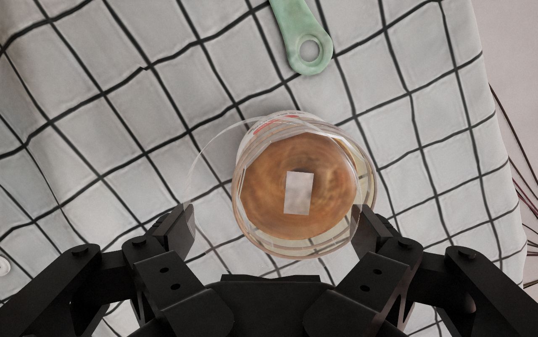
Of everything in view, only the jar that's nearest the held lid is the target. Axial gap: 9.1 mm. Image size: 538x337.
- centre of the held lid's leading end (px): [272, 198]
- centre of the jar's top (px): [306, 199]
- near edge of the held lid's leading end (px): [243, 120]
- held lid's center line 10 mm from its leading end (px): [272, 207]
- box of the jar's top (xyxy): [232, 126, 378, 260]
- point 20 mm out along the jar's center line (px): [315, 217]
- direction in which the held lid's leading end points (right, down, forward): [0.02, -0.33, 0.94]
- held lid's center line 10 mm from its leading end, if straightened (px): [274, 208]
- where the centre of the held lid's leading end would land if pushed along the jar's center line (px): [270, 191]

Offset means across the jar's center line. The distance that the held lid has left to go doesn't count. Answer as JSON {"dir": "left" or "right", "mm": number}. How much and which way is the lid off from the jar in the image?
{"dir": "left", "mm": 17}

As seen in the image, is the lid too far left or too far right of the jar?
Too far left

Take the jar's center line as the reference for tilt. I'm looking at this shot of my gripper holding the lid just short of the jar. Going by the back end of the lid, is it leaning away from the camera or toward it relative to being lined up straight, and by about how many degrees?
Toward the camera, 3°

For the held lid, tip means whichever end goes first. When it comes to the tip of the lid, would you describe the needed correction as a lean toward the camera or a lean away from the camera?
Toward

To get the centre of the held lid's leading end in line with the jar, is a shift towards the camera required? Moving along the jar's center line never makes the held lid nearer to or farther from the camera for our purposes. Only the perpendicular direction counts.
no

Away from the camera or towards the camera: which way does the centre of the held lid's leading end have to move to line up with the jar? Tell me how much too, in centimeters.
away, 1.2 cm

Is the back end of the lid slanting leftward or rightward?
It slants leftward.

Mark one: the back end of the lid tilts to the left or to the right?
left
